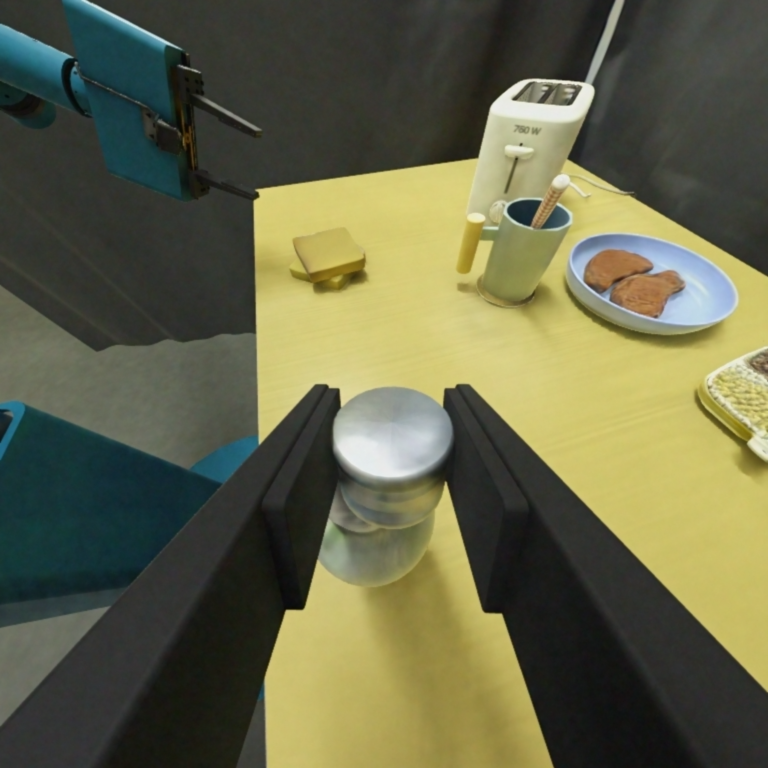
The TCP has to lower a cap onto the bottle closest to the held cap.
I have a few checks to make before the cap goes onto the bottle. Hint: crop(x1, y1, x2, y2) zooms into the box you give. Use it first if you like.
crop(260, 390, 570, 700)
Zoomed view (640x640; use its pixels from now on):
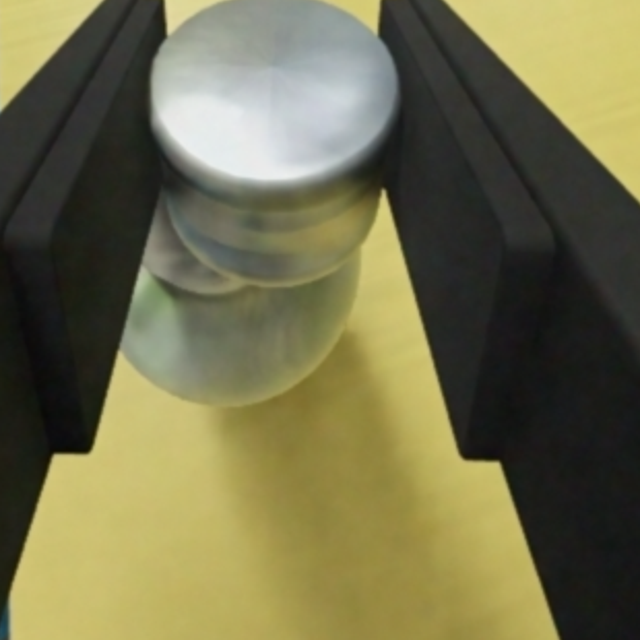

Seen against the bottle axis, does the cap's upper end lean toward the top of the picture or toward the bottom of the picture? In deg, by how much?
20° up

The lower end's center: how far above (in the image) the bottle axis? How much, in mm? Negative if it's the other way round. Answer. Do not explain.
-1.4

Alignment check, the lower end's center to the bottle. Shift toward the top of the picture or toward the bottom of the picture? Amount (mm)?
1.4 mm up

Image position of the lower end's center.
[272, 180]

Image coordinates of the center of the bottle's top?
[201, 183]

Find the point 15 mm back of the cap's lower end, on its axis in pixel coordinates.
[272, 109]

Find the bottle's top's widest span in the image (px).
190

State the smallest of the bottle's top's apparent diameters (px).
176

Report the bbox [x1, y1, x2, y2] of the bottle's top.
[112, 98, 290, 284]

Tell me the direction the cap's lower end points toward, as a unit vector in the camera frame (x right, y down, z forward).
[0.02, 0.79, 0.61]

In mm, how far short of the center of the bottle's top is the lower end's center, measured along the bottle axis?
Can't tell exactly when looking along the axis: probably 0 to 11 mm. A side view would help.

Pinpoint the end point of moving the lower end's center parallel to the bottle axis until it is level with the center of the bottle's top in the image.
[272, 192]

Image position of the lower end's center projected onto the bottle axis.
[195, 170]

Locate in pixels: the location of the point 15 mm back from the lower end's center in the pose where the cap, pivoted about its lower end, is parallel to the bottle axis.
[272, 150]

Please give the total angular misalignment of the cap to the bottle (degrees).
20
